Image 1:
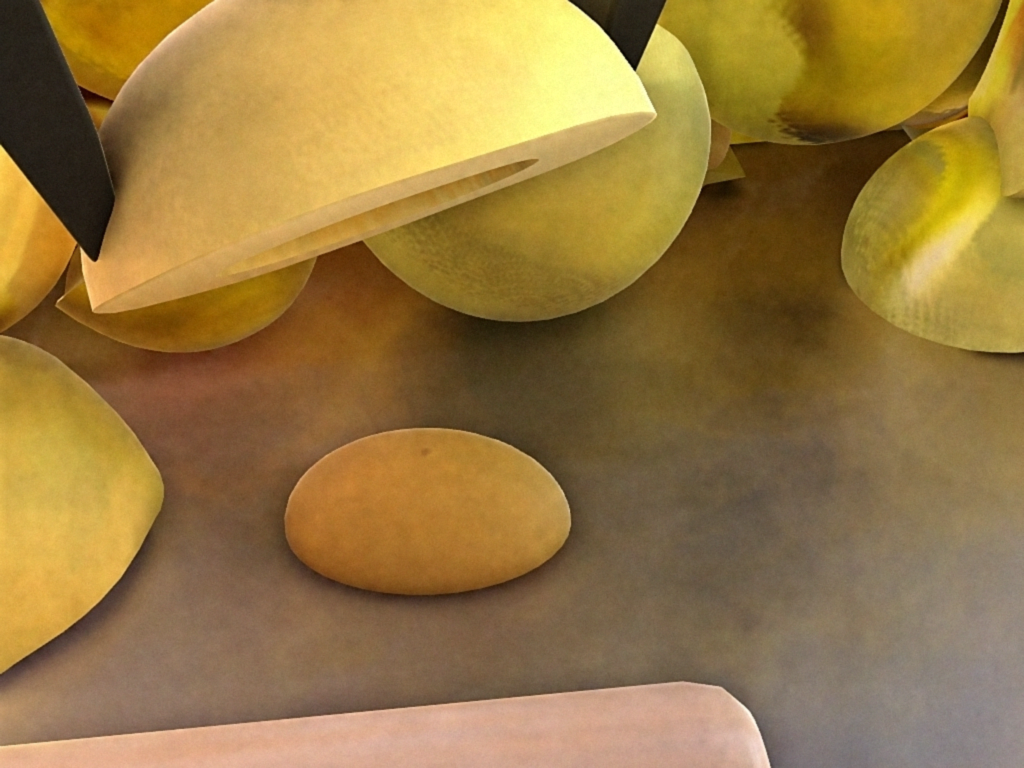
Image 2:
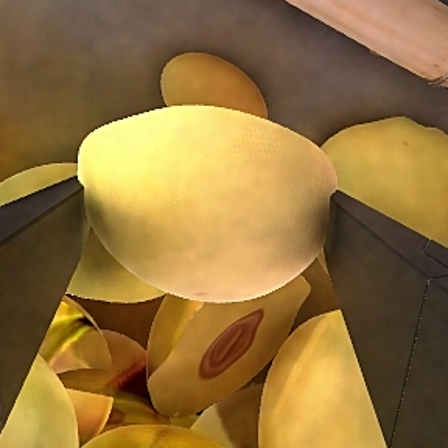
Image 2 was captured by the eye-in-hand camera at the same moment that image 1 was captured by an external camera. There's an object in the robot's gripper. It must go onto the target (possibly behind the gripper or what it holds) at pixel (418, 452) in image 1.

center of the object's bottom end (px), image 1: (379, 222)
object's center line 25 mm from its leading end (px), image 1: (305, 20)
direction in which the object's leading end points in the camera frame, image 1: [0.33, 0.94, 0.11]
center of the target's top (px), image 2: (213, 114)
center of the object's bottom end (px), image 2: (210, 176)
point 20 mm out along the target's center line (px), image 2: (213, 142)
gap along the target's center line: 3.38 cm
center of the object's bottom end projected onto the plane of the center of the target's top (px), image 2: (210, 123)
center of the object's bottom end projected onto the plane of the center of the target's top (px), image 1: (413, 438)

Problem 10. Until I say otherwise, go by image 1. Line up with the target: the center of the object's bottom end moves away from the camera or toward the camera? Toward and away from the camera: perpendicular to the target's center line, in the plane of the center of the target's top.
toward

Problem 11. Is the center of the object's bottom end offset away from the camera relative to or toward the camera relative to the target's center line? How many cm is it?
away, 0.32 cm

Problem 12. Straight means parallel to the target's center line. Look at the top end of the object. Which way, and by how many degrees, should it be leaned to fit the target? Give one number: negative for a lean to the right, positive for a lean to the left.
-11°

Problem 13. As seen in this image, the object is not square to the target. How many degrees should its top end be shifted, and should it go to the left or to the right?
11 degrees, to the right

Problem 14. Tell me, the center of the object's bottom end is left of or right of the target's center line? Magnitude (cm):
left, 0.04 cm

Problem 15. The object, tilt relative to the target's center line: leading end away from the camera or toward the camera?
toward

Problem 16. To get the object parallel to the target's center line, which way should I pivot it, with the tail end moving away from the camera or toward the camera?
toward

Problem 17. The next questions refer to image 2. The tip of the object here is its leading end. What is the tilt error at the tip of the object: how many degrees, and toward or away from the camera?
33° toward the camera

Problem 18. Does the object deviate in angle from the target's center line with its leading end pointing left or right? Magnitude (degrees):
right, 2°

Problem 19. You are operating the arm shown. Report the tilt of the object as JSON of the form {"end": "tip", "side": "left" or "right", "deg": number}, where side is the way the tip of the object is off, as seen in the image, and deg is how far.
{"end": "tip", "side": "right", "deg": 2}
